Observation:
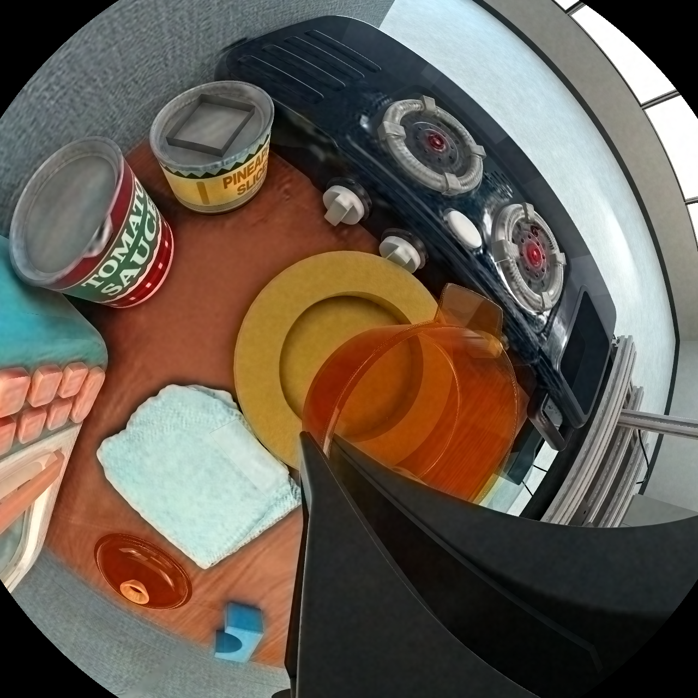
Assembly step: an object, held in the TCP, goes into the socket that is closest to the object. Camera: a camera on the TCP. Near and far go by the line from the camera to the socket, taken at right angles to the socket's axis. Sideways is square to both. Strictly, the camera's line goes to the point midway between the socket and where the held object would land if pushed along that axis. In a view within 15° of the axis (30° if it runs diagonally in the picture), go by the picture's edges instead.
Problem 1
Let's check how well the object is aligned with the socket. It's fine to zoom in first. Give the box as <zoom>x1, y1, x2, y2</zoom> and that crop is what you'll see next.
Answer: <zoom>160, 240, 550, 630</zoom>
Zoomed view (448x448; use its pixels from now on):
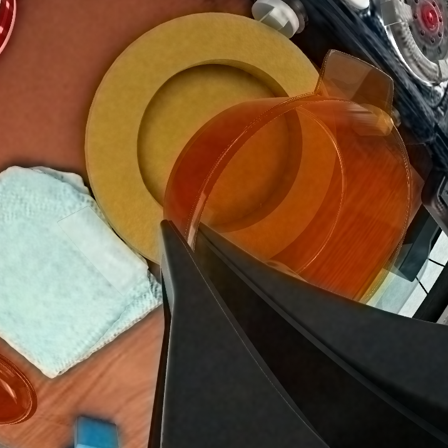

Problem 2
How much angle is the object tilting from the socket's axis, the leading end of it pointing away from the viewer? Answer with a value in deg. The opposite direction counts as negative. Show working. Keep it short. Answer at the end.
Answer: If it were straight, the object would be seen about 30° from end-on
It's seen about 35° from end-on
Its tail end leans 35 - 30 = 5° away from the viewer, so its leading end points toward the viewer
=> -5

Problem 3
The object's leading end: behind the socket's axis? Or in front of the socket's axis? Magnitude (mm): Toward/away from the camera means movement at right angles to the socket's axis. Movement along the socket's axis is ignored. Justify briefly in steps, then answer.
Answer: Leading end at (266, 203), socket at (226, 147)
Gap along the axis ≈ 38.6 mm
Pushed straight in, it lands at (232, 185)
Its miss has a component of 19.7 px away from the viewer
Scale that way ≈ 1.87 px/mm
Offset = 19.7 / 1.87 = 10.5 mm
=> Behind, 10.5 mm
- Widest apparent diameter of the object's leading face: 205 px
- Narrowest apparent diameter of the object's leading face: 171 px
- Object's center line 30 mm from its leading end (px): (311, 229)
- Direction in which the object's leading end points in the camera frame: [-0.35, -0.08, 0.93]
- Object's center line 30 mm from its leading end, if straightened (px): (307, 224)
